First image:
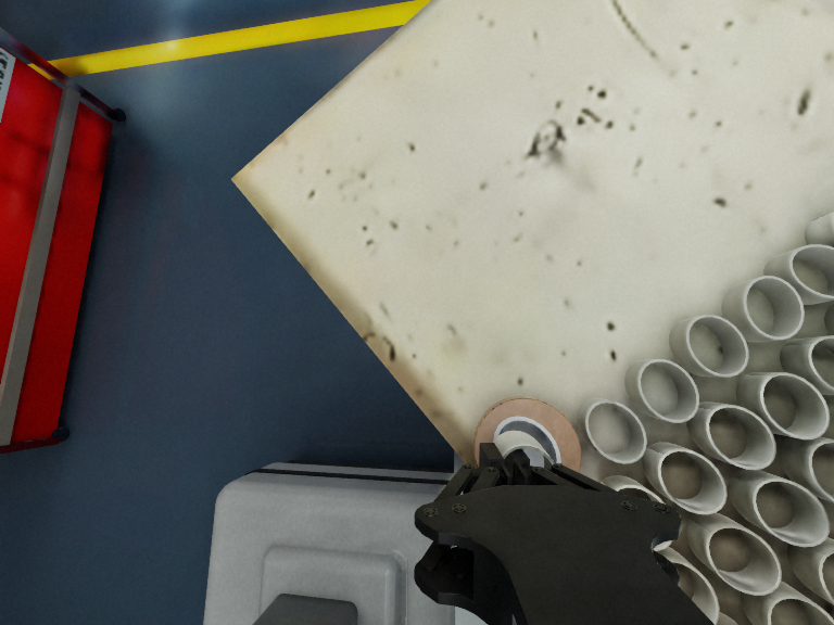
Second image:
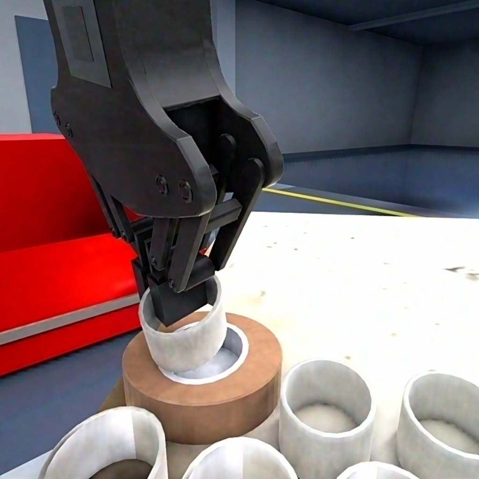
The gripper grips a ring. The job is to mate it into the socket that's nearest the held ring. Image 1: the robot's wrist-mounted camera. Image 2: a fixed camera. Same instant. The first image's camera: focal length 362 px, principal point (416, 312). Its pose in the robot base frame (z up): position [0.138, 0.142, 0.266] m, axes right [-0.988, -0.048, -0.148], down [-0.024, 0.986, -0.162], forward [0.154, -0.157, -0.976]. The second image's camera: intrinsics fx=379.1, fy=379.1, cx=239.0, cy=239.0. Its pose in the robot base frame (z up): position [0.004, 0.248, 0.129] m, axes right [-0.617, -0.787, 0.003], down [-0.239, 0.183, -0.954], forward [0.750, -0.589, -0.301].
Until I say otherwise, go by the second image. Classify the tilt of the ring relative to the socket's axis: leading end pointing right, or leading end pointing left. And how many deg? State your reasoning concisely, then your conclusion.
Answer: Leading end at (189, 333)
10 mm back along its center line: (184, 313)
If it were straight, that would be at (188, 308)
The difference has a component of 3.5 px left
At about 2.84 px/mm, that's 3.5 / 2.84 = 1.2 mm
Its back end leans asin(1.2 / 10) = 7° that way, so its leading end points right
So: Right, 7°

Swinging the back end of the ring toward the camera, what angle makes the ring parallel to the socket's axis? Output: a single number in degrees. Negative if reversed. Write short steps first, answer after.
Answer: If it were straight, the ring would be seen about 59° from end-on
It's seen about 43° from end-on
Its back end leans 59 - 43 = 16° toward the camera, so its leading end points away from the camera
So: -16

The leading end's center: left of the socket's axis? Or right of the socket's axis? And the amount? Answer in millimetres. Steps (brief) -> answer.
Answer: Leading end at (189, 333), socket at (203, 348)
Gap along the axis ≈ 5.1 mm
Pushed straight in, it lands at (189, 345)
Its miss has a component of 13.9 px left
Scale that way ≈ 2.73 px/mm
Offset = 13.9 / 2.73 = 5.1 mm
So: Left, 5.1 mm

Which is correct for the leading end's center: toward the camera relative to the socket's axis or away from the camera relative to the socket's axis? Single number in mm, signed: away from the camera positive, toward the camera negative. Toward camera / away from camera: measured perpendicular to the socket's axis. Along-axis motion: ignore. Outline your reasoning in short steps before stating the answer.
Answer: The second image: leading end at (189, 333), socket at (203, 348)
The first image: leading end at (518, 458), socket at (526, 451)
Let g be the gap along the axis, d the offset away from the second image's camera, and s the offset to the right in the second image
s ≈ -5.1 mm
In the second image it looks 5.6 mm out along the axis: 0.84 g + 0.55 d + 0.01 s = 5.6
In the first image it looks 0.8 mm out along the axis: 0.23 g - 0.9 d - 0.37 s = 0.8
Solving: g = 5.1 mm, d = 2.5 mm
So: +2.5

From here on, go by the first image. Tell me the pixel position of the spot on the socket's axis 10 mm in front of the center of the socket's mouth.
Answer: (529, 455)

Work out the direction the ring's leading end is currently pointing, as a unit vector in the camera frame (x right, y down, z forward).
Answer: [-0.02, -0.09, 1.00]

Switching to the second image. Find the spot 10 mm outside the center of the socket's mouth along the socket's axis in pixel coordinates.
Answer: (203, 323)

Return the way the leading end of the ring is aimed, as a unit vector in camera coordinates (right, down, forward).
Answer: [0.08, 0.82, 0.56]

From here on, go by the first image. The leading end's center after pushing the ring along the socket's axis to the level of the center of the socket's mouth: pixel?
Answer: (517, 456)

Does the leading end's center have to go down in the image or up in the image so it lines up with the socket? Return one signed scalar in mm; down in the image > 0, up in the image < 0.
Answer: -2.8

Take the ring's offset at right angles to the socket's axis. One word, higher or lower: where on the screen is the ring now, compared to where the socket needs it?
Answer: lower

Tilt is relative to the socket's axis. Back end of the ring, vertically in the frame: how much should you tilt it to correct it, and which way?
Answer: 15°, up

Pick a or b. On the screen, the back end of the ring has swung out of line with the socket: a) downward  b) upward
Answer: a
